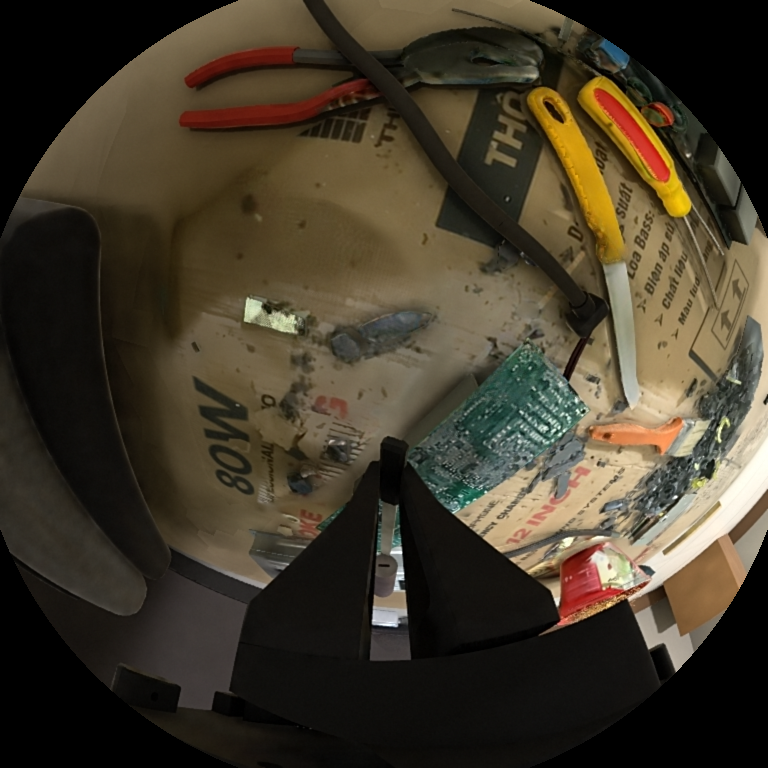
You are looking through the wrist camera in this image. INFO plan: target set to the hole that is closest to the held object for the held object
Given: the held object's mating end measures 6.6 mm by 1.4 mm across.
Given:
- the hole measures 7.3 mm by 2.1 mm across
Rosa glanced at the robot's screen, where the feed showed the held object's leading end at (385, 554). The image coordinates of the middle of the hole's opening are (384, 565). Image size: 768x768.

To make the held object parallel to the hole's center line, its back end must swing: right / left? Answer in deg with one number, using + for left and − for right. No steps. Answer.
0

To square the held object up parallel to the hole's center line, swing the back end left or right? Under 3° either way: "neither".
neither

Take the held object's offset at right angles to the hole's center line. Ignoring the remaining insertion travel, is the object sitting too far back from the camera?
Yes.

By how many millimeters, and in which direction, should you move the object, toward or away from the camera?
7.3 mm toward the camera

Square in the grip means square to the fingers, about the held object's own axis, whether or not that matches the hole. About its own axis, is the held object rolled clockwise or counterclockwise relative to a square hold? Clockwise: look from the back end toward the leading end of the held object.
clockwise

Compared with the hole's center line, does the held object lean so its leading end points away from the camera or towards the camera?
away

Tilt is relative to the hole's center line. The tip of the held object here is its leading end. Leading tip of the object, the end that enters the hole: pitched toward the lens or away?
Away

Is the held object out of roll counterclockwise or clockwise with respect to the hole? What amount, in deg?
20° clockwise

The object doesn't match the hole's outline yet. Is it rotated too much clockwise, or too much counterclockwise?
It's rotated too much clockwise.
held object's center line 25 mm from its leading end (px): (386, 540)
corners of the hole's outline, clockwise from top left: (378, 563), (389, 564), (389, 567), (378, 566)
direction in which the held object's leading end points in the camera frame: [-0.02, 0.80, 0.60]
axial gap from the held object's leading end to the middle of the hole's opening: 3.0 mm
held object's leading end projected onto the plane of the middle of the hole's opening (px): (385, 555)
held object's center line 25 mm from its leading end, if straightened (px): (386, 537)
